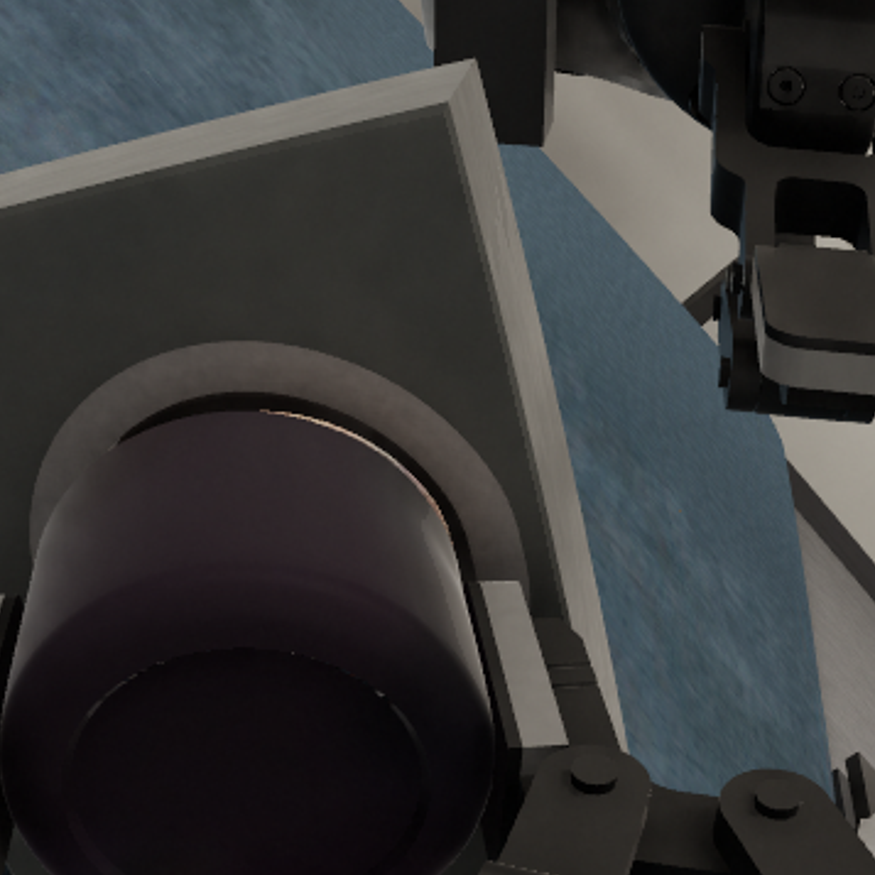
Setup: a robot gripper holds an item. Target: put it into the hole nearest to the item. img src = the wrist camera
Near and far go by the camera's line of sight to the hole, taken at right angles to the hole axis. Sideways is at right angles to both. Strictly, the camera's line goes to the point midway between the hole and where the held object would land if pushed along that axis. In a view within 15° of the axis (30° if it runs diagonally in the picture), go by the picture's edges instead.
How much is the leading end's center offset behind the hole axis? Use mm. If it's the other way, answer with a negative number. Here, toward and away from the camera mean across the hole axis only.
-3.8
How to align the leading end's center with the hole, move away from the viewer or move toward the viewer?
away
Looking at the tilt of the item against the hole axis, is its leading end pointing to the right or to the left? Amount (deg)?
left, 14 degrees
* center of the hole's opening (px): (271, 583)
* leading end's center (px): (249, 595)
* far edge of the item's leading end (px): (178, 747)
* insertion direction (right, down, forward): [0.26, -0.36, 0.90]
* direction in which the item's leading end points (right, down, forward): [0.01, -0.38, 0.93]
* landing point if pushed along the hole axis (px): (268, 557)
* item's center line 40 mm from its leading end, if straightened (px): (160, 771)
